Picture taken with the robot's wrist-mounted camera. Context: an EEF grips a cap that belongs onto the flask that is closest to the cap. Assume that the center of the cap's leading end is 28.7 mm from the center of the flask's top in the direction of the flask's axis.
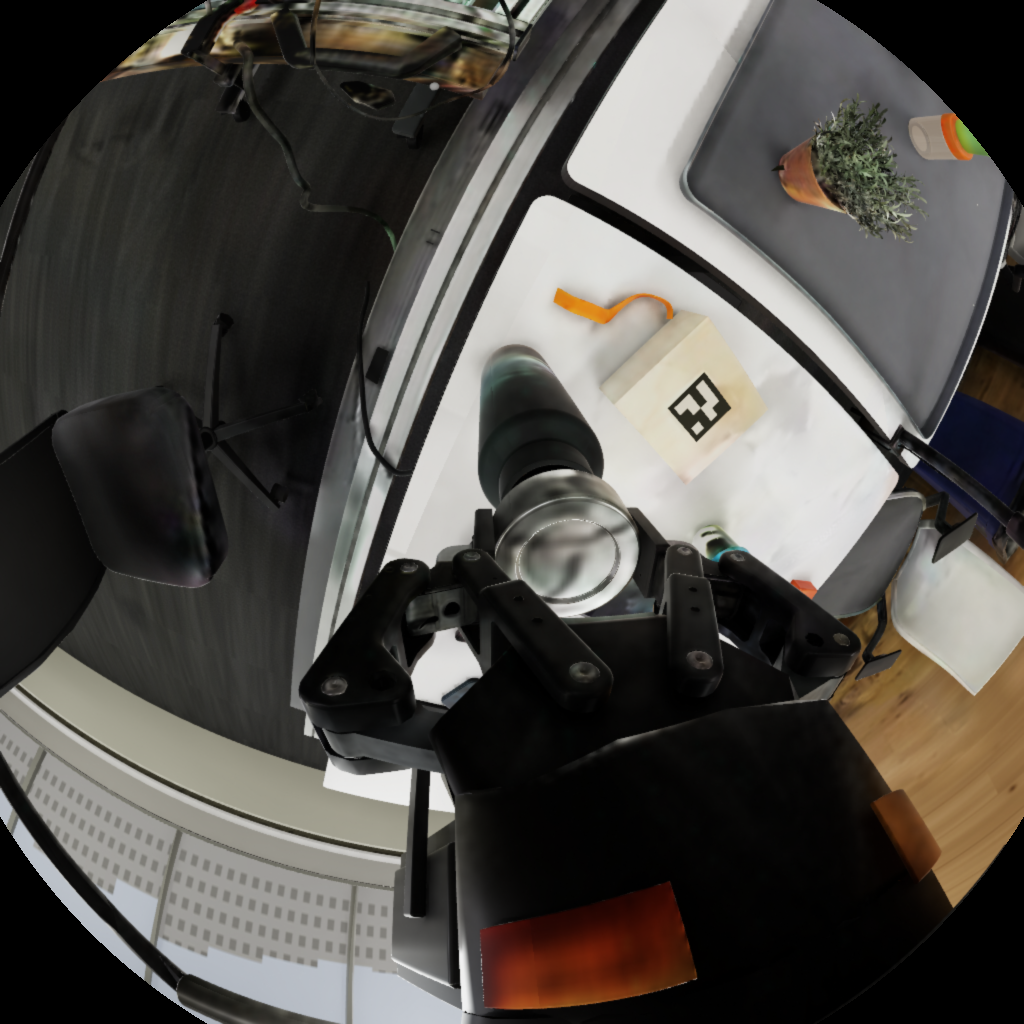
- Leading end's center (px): (559, 532)
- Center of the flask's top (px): (551, 505)
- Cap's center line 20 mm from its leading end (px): (568, 561)
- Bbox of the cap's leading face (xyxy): [489, 468, 625, 584]
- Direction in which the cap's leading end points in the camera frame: [-0.07, -0.51, 0.86]
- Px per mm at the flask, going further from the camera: 1.8
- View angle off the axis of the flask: 33°
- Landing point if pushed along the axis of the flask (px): (549, 496)
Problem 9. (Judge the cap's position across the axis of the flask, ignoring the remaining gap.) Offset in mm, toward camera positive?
5.2 mm
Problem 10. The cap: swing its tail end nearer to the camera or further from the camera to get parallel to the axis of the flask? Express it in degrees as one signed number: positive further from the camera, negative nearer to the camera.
1
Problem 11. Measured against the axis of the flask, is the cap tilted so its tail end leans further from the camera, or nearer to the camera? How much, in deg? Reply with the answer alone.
Nearer, 1°
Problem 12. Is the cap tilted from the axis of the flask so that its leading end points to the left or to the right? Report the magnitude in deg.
Left, 1°
